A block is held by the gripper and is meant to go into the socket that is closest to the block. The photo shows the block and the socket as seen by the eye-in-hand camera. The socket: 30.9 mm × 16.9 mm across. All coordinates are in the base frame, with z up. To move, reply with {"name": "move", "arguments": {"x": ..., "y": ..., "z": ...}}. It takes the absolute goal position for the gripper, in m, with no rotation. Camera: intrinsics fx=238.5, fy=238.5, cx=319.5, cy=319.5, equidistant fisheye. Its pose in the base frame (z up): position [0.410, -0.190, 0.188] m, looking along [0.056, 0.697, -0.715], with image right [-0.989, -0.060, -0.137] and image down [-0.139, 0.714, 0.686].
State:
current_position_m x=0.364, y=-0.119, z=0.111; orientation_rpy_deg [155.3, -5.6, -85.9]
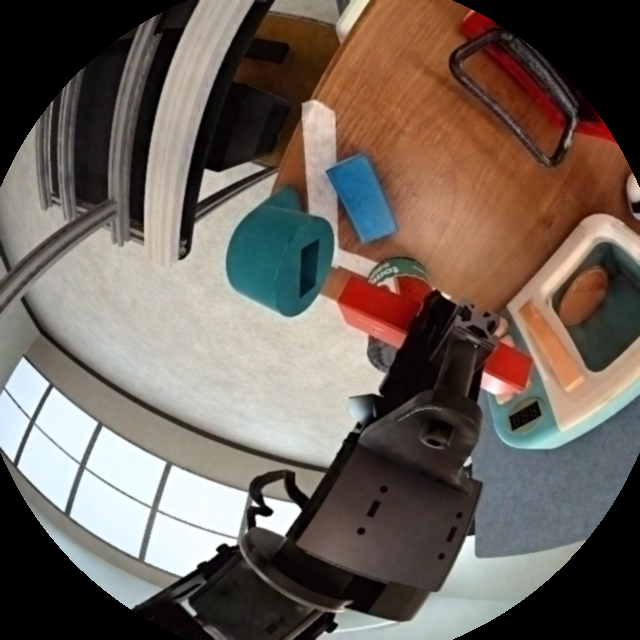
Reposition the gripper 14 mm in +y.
{"name": "move", "arguments": {"x": 0.364, "y": -0.105, "z": 0.111}}
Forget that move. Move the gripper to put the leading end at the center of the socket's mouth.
{"name": "move", "arguments": {"x": 0.387, "y": -0.121, "z": 0.090}}
